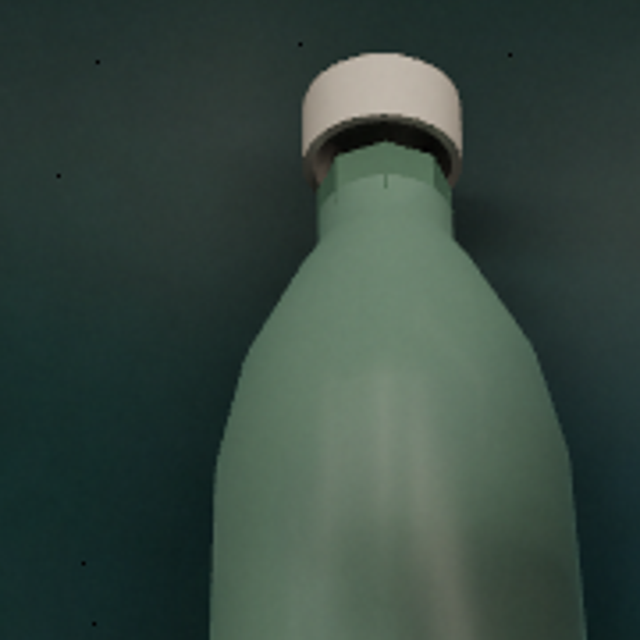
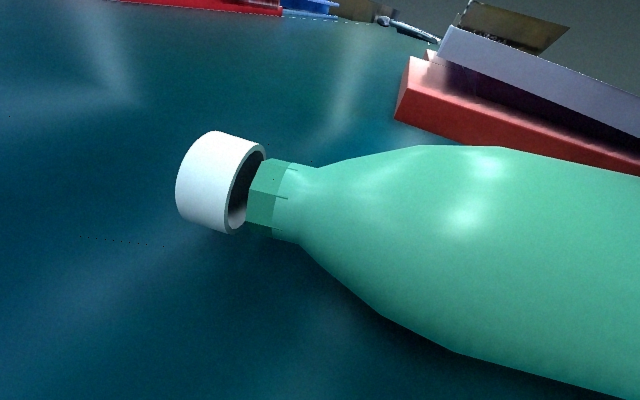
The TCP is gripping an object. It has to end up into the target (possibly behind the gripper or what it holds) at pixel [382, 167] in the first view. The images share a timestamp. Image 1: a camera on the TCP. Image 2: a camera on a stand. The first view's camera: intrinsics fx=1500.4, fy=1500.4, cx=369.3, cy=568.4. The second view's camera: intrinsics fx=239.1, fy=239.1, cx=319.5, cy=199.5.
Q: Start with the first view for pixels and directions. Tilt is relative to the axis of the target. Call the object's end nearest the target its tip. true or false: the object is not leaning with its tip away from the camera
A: false
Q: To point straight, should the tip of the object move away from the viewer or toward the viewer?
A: toward
